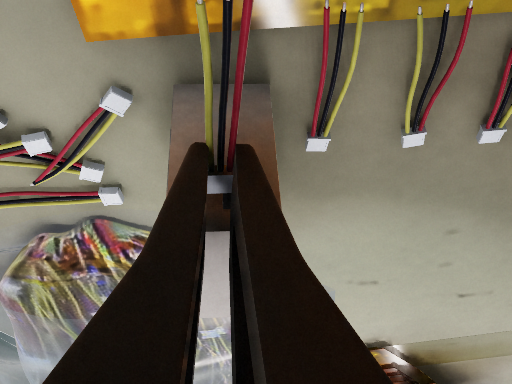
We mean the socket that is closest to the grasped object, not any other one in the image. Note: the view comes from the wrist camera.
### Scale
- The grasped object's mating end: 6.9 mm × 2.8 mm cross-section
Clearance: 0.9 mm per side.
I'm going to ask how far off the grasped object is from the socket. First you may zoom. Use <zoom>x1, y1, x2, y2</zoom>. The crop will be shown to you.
<zoom>120, 50, 320, 250</zoom>
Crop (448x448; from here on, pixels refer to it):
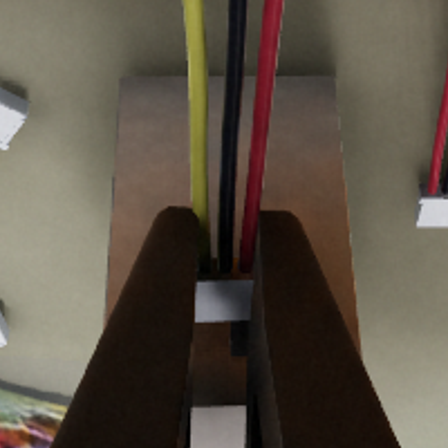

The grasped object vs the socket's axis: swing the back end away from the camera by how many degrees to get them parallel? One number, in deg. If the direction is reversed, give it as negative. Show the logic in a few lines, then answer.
If it were straight, the grasped object would be seen about 37° from end-on
It's seen about 37° from end-on
Its back end leans 37 - 37 = 0°
Final answer: 0

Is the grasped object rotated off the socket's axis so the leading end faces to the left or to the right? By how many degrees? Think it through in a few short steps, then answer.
Leading end at [221, 311]
30 mm back along its center line: [240, 62]
If it were straight, that would be at [212, 62]
The difference has a component of 27.5 px to the right
At about 13.88 px/mm, that's 27.5 / 13.88 = 2.0 mm
Its back end leans asin(2.0 / 30) = 4° that way, so its leading end points to the left
Final answer: left, 4°

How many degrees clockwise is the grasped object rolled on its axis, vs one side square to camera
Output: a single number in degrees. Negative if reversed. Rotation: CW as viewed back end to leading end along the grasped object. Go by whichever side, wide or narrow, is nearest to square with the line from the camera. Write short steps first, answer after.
Across its leading end, its midline runs from [188, 313] to [255, 310]
Square to the camera, that would run from [188, 309] to [255, 314]
So it's rolled about 8° anticlockwise
Final answer: -8

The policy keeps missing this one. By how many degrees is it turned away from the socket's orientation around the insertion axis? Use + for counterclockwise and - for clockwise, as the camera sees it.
4°

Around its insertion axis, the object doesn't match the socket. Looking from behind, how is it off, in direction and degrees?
Counter-clockwise by 4°

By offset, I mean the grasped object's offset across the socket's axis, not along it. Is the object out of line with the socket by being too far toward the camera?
Yes

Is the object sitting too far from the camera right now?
No

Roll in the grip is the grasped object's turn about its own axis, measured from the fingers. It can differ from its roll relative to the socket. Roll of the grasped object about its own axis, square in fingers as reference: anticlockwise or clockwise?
anticlockwise
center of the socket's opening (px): [274, 336]
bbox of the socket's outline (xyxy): [229, 316, 319, 356]
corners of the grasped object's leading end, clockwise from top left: [187, 301], [253, 299], [256, 322], [189, 325]
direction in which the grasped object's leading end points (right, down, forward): [-0.10, 0.60, 0.80]
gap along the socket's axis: 5.9 mm
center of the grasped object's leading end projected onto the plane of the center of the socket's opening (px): [223, 348]
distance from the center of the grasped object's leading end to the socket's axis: 5.1 mm
